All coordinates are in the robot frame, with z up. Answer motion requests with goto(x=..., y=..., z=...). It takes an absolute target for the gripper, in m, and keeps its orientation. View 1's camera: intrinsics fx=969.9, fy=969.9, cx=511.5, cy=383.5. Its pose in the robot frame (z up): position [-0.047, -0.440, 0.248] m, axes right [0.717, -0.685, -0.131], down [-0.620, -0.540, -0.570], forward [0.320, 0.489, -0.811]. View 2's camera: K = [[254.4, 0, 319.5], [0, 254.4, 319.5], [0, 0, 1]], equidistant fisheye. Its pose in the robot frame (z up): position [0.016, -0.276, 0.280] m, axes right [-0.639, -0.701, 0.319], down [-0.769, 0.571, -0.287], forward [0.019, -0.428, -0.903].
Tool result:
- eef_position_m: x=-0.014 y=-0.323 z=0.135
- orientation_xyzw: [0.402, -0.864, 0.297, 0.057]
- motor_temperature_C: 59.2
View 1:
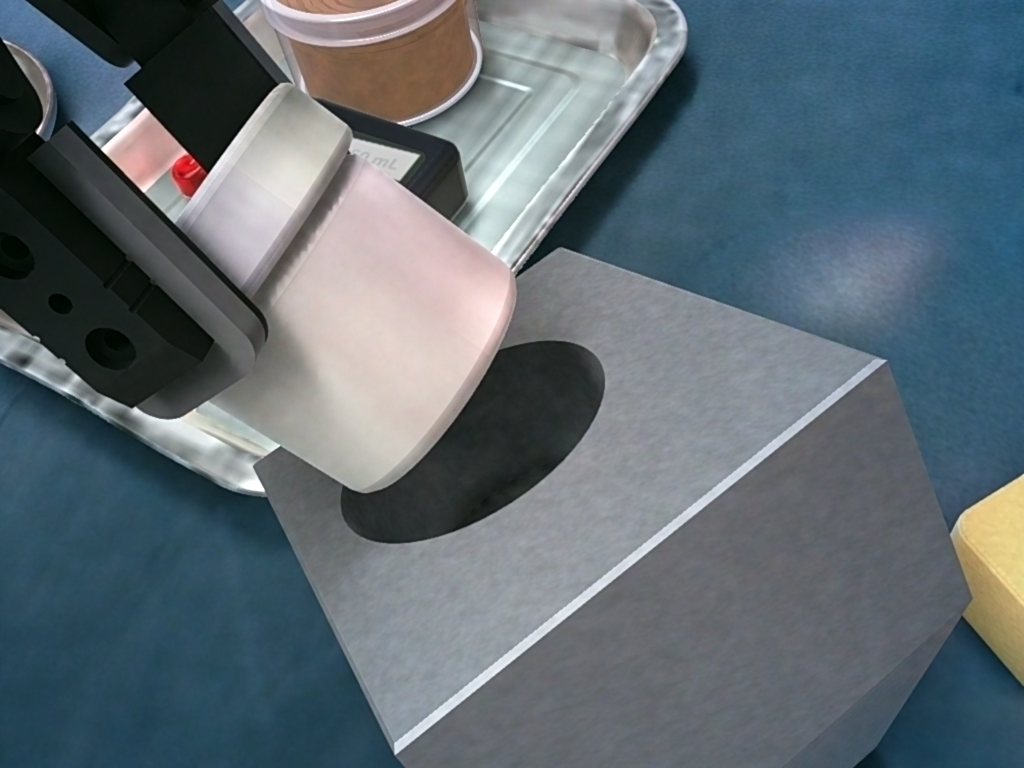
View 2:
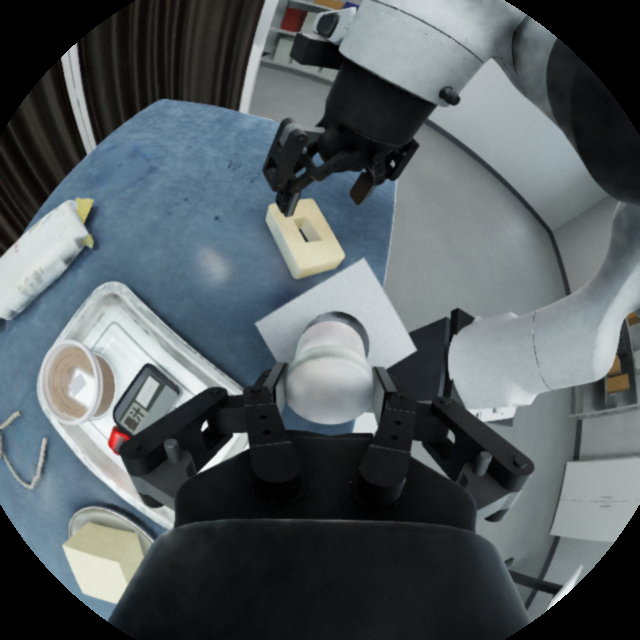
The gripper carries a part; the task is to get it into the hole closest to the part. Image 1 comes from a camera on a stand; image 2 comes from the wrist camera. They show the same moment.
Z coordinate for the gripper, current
0.135 m

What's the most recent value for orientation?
[0.402, -0.864, 0.297, 0.057]

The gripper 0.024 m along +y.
goto(x=-0.014, y=-0.299, z=0.135)
